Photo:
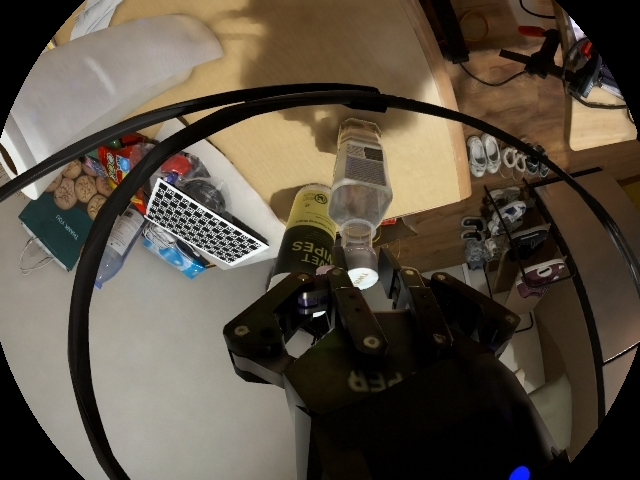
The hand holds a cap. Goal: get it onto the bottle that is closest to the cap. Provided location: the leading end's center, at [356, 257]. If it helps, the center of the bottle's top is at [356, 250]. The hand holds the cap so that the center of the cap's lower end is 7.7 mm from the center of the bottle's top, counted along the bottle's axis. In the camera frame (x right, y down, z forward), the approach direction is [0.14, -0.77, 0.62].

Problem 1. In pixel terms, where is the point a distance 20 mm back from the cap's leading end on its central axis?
[359, 278]
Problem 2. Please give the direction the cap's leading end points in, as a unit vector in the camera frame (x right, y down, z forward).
[-0.01, -0.71, 0.70]
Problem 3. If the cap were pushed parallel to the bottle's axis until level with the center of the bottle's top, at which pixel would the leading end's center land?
[356, 250]
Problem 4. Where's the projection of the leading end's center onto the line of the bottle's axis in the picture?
[356, 258]
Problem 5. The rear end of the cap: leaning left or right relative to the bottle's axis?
Right
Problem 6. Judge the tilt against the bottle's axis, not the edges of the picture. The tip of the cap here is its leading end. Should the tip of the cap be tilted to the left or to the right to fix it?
The tip should be tilted to the right.
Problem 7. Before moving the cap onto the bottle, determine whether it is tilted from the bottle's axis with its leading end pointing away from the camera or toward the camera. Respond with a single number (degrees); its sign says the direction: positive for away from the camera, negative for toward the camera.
+5
